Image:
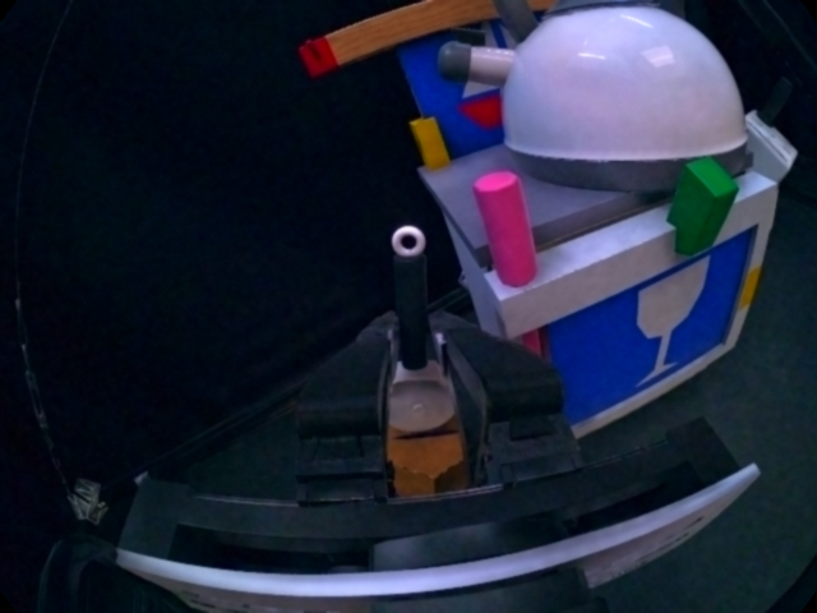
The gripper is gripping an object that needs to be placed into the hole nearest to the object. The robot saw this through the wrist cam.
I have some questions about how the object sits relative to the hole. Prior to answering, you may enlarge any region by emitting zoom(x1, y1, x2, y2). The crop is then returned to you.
zoom(310, 210, 580, 480)
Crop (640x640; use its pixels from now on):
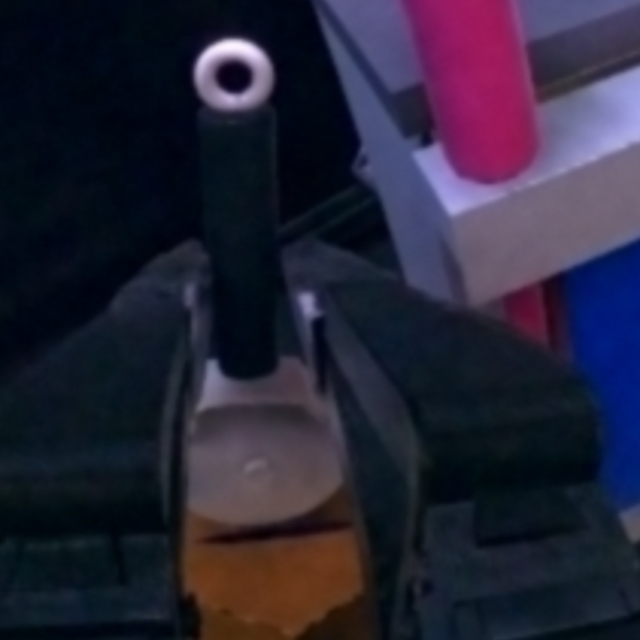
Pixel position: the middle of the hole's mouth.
[278, 533]
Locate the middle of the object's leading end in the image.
[260, 523]
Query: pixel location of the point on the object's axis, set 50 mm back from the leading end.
[254, 369]
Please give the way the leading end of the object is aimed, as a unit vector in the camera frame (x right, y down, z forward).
[0.05, 0.86, 0.51]
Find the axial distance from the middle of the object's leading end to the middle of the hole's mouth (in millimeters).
6.1 mm
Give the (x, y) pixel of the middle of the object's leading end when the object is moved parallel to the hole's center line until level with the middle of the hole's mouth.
[261, 538]
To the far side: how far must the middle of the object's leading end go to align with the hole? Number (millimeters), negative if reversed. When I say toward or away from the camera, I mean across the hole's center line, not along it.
1.5
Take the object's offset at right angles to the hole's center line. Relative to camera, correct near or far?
Far
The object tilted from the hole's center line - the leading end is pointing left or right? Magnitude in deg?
left, 1 deg
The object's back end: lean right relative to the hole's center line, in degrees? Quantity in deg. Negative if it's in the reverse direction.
1
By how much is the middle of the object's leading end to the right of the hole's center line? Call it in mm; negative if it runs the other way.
-4.3
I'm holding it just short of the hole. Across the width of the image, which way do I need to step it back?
To the right.
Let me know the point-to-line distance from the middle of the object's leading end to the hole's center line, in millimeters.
4.6 mm
